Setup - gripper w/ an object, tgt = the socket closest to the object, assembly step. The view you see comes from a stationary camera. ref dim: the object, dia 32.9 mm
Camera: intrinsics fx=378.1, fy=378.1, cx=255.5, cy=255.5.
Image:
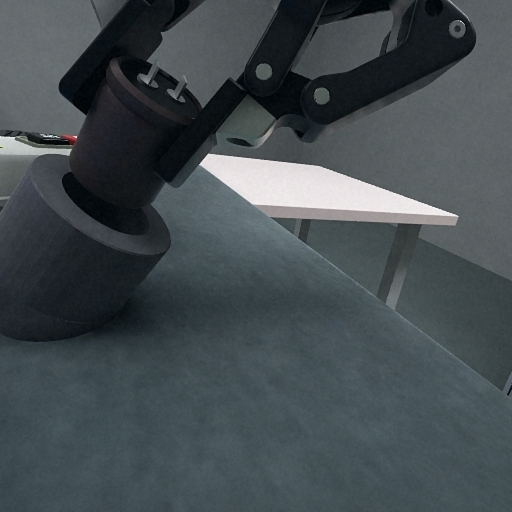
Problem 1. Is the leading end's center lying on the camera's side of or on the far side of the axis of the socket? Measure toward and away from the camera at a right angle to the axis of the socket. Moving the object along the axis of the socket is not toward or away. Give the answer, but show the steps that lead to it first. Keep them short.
Leading end at (114, 177), socket at (108, 203)
Gap along the axis ≈ 7.5 mm
Pushed straight in, it lands at (103, 192)
Its miss has a component of 5.7 px away from the camera
Scale that way ≈ 1.09 px/mm
Offset = 5.7 / 1.09 = 5.2 mm
Final answer: Far side
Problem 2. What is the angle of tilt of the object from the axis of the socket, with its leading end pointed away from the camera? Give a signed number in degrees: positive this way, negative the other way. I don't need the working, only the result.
12
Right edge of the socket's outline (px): (149, 229)
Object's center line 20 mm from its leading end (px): (137, 134)
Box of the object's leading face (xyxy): [67, 147, 155, 209]
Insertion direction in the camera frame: [-0.65, 0.70, 0.29]
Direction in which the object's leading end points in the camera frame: [-0.59, 0.64, 0.50]
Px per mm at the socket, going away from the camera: 1.1
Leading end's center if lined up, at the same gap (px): (119, 187)
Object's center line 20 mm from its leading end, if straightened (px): (144, 134)
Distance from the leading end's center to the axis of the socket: 6.3 mm
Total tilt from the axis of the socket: 13°
